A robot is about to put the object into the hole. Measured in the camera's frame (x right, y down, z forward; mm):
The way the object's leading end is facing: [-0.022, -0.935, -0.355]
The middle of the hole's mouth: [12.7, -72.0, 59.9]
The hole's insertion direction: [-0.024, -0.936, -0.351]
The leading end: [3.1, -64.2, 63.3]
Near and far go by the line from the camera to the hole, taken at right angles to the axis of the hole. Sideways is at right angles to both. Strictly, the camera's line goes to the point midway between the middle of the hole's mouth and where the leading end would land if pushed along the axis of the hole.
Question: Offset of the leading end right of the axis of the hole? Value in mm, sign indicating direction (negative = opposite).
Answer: -10
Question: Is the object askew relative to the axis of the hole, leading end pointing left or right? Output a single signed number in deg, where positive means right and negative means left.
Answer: 0
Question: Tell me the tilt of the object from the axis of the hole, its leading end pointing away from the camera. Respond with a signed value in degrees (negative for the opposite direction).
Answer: 0
